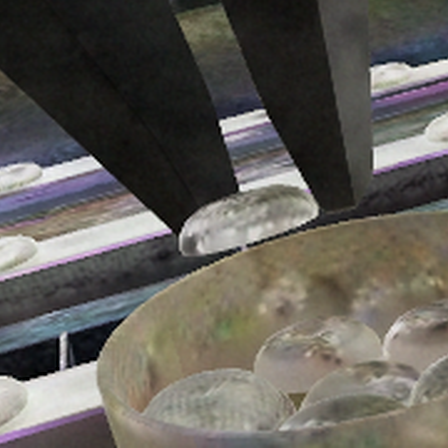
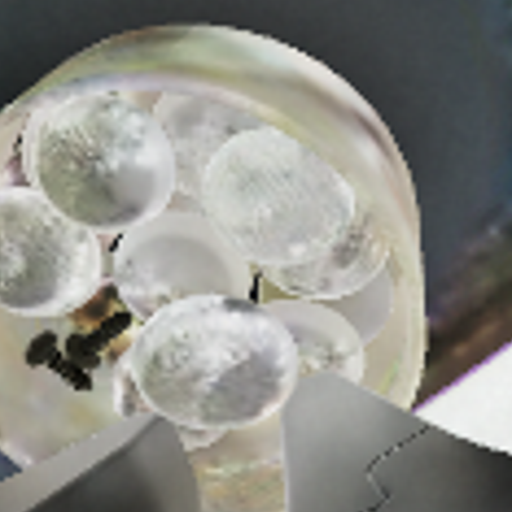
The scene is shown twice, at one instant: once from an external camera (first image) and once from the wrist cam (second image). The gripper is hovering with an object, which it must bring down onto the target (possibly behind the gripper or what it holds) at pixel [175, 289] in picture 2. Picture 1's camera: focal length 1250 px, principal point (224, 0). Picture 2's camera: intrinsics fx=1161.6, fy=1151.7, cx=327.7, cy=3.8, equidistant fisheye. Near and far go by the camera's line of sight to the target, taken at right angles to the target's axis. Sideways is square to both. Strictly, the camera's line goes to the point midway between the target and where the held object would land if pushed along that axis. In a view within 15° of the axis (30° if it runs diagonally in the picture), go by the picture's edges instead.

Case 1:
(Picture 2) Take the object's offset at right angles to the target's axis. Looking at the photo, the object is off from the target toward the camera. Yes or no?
Yes
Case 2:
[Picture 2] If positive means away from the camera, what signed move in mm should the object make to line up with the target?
+5.4 mm
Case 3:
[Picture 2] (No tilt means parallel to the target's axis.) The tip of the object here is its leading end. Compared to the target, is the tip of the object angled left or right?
Left.
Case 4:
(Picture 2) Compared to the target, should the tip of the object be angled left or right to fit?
Right.
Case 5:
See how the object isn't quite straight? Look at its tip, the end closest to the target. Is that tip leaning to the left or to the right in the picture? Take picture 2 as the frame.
Left
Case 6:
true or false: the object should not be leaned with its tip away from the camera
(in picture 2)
false
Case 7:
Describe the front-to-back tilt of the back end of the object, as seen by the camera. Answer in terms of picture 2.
Leaning away from the camera
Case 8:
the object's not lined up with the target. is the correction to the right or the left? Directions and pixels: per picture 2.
to the left
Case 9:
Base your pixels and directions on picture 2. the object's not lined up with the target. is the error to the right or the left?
to the right
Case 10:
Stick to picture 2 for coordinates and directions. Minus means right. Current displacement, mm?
-6.2 mm
